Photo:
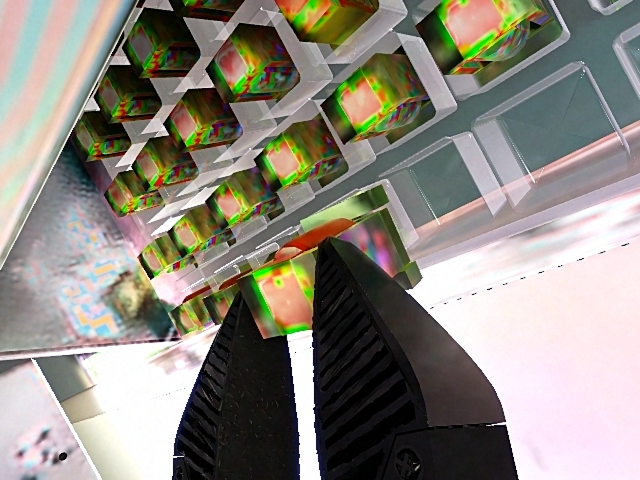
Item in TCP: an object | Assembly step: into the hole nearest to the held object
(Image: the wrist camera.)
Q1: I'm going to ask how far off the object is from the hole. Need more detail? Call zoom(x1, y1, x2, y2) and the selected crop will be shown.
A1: zoom(200, 50, 550, 400)
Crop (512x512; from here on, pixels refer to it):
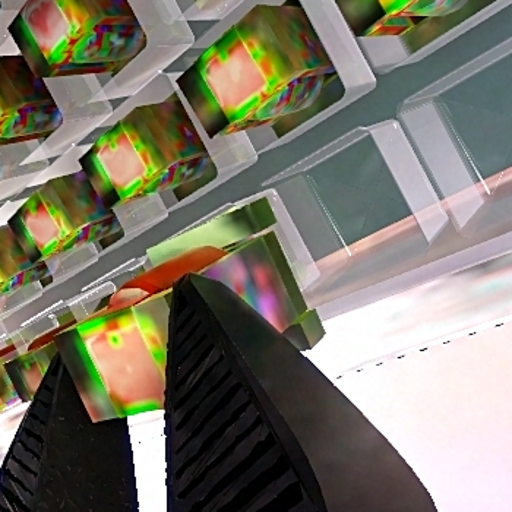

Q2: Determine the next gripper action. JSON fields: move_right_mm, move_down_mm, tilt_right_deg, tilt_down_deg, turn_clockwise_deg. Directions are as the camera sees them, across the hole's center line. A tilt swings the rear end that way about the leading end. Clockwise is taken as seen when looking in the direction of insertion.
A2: {"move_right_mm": 6.7, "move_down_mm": -6.8, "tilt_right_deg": -1, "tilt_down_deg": 0, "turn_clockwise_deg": -5}

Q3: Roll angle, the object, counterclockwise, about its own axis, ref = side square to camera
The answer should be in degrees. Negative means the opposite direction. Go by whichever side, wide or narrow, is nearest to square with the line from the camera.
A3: -13.0

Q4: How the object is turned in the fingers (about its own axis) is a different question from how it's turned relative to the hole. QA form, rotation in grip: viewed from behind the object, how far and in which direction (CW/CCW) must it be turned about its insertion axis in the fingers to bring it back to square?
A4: 6.6° CCW

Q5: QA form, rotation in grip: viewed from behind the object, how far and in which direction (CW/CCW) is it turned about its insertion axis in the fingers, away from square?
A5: 6.6° CW
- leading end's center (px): (250, 278)
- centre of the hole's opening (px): (336, 218)
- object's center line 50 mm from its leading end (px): (131, 360)
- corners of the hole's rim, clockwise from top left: (252, 188), (364, 122), (433, 252), (312, 301)
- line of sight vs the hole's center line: 24.8°
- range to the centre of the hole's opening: 18.8 cm
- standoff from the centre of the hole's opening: 40.5 mm
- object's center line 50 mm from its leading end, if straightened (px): (128, 360)
